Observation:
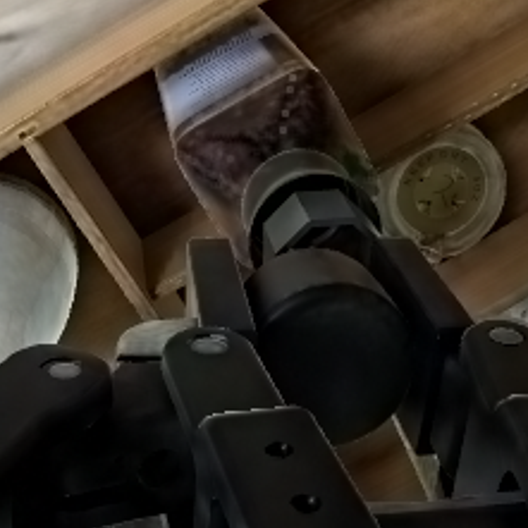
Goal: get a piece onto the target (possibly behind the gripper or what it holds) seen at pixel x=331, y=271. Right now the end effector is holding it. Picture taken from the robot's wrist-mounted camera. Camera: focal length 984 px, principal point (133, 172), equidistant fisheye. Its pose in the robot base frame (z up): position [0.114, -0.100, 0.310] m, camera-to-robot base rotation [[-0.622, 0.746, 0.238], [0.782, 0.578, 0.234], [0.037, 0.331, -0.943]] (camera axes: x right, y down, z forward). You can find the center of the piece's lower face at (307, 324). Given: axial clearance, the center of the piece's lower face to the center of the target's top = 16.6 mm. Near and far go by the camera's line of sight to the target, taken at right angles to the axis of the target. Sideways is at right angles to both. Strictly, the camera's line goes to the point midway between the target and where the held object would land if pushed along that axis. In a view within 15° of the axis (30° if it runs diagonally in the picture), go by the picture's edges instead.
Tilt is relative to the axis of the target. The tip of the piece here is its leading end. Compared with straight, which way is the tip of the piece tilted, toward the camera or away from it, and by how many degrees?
Away from the camera, 5°
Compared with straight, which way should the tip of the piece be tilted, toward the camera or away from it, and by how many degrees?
Toward the camera, 5°
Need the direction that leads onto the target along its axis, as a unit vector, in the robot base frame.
[0.00, 0.00, -1.00]
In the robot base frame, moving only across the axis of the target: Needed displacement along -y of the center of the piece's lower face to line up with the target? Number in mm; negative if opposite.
-5
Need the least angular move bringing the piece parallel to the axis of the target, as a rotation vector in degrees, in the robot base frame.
[-4, 4, 0]
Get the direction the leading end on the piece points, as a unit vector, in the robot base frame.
[0.07, 0.07, -1.00]
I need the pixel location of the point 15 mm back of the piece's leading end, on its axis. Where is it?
(326, 363)
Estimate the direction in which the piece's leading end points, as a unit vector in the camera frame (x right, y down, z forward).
[-0.03, -0.24, 0.97]
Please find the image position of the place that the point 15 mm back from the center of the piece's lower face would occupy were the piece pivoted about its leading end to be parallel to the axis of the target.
(326, 371)
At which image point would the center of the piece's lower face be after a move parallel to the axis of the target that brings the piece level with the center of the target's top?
(289, 281)
